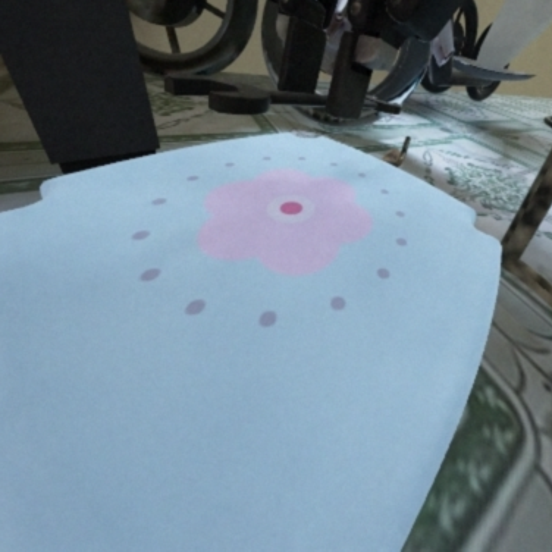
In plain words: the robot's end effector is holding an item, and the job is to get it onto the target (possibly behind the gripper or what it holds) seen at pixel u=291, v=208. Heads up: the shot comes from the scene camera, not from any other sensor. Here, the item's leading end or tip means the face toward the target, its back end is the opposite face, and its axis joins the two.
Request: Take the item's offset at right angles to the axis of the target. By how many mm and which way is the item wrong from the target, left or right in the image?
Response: 14.0 mm right
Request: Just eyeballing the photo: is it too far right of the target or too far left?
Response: It's too far right.
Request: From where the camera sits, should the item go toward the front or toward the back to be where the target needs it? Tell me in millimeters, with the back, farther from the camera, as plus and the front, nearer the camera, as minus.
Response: -29.0 mm
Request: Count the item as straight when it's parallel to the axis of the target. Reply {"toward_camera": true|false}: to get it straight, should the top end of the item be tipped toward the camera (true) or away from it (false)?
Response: {"toward_camera": true}
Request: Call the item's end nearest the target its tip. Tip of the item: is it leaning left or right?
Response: Left.
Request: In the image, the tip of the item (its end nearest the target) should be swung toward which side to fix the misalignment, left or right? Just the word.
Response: right
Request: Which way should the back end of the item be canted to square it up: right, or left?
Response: It should be canted left.
